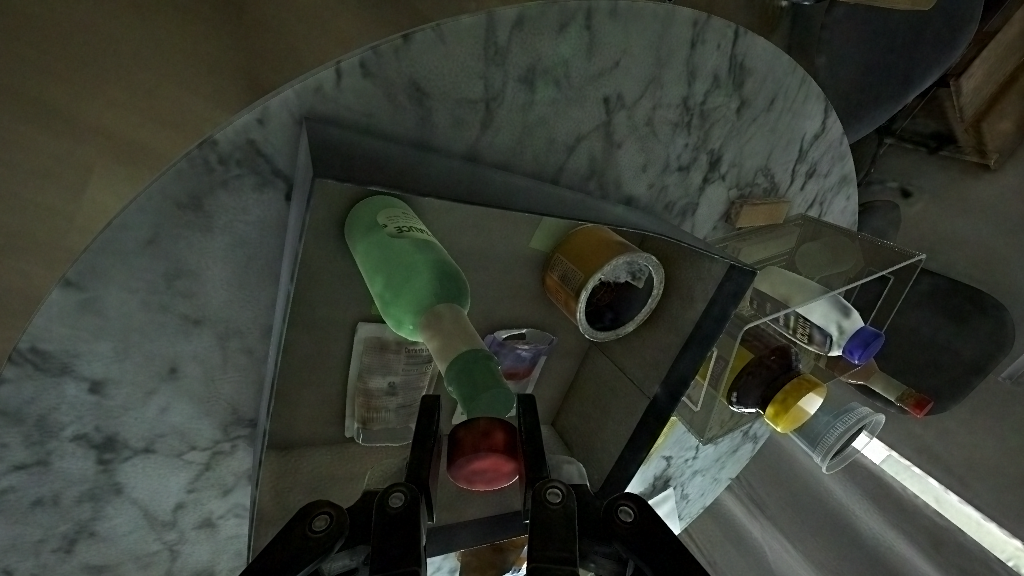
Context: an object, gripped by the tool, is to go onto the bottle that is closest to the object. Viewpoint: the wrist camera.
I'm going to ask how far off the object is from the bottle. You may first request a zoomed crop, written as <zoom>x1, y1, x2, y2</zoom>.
<zoom>420, 340, 590, 510</zoom>
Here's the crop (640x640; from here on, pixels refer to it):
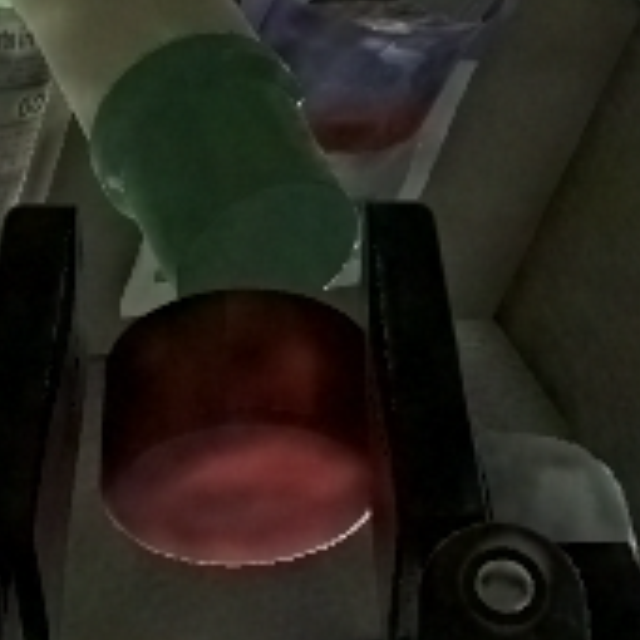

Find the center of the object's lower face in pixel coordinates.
[241, 369]

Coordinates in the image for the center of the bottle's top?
[270, 257]

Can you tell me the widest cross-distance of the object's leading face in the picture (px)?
270

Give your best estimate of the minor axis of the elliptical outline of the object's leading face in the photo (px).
157

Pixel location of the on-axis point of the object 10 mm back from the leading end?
[243, 463]

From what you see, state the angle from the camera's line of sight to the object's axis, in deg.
56

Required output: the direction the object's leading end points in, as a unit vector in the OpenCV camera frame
[-0.07, -0.59, 0.80]

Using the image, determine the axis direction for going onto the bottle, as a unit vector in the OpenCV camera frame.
[-0.42, -0.49, 0.76]

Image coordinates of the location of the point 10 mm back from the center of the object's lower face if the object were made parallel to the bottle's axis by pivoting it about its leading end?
[281, 451]

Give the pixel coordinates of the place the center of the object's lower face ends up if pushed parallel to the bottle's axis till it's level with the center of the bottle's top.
[199, 283]

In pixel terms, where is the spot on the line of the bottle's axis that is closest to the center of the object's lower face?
[315, 340]

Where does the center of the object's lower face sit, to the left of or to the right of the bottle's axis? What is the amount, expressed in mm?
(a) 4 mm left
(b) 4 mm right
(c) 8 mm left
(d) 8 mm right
c

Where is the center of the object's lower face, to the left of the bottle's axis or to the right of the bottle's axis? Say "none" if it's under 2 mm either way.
left

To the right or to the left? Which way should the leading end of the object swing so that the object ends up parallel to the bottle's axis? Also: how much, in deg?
21° left
